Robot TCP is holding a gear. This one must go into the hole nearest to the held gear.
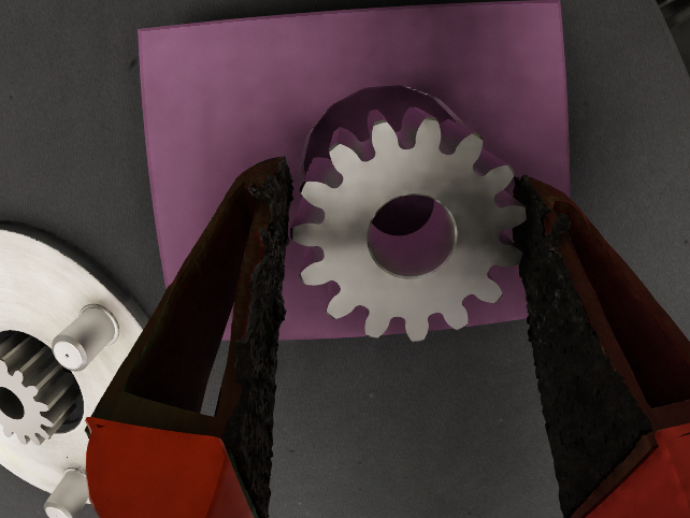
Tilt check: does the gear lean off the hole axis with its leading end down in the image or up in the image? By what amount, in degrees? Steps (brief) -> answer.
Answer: Leading end at [399, 202]
20 mm back along its center line: [409, 229]
If it were straight, that would be at [407, 227]
The difference has a component of 2.2 px down in the image
At about 5.22 px/mm, that's 2.2 / 5.22 = 0.4 mm
Its tail end leans asin(0.4 / 20) = 1° that way, so its leading end points up in the image
Answer: Up, 1°

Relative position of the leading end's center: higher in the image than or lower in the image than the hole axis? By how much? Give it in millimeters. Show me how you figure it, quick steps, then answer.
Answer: Leading end at [399, 202], hole at [389, 176]
Gap along the axis ≈ 19.7 mm
Pushed straight in, it lands at [393, 184]
Its miss has a component of 8.1 px down in the image
Scale that way ≈ 3.83 px/mm
Offset = 8.1 / 3.83 = 2.1 mm
Answer: Lower, 2.1 mm
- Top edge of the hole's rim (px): [389, 84]
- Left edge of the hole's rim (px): [298, 176]
